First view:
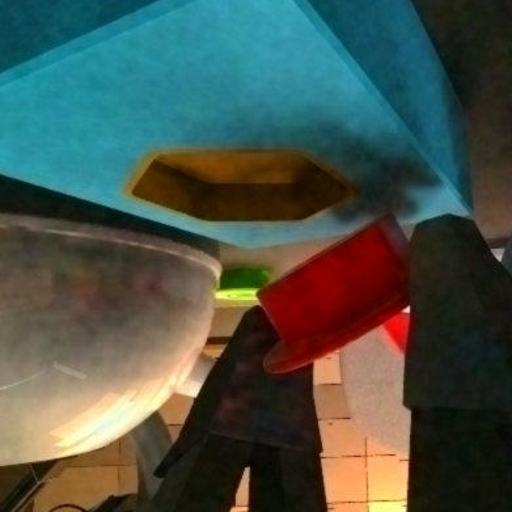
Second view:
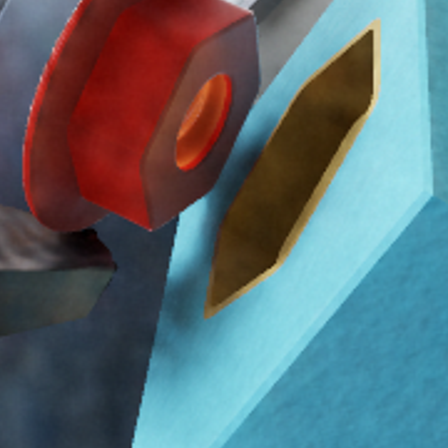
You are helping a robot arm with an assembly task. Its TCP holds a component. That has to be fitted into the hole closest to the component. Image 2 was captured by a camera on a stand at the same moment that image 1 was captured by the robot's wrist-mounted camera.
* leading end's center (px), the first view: [324, 250]
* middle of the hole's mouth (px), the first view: [244, 193]
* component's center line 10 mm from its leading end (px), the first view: [354, 301]
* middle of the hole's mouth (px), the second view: [291, 167]
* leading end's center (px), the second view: [205, 122]
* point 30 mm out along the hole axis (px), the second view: [44, 21]
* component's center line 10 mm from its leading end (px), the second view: [131, 88]
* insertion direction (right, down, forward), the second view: [0.84, 0.50, 0.19]
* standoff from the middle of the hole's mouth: 8 mm
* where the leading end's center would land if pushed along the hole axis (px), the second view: [263, 156]
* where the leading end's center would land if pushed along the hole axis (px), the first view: [323, 207]

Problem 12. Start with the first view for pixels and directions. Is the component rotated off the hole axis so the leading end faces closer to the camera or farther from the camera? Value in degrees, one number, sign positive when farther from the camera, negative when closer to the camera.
-11.9

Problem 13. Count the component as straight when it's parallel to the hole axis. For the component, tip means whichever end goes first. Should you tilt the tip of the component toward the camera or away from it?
away

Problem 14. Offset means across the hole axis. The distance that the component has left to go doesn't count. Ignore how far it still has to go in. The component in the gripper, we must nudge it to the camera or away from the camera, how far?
To the camera, 6 mm.

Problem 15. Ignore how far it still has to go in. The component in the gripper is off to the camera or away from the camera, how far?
Away from the camera, 6 mm.

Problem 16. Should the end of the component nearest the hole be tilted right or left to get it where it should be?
right

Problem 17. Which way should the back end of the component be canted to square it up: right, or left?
It should be canted left.

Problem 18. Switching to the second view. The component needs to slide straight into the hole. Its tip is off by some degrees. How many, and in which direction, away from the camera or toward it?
32.3 degrees, toward the camera.

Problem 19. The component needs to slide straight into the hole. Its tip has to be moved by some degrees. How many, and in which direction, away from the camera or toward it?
32.3 degrees, away from the camera.
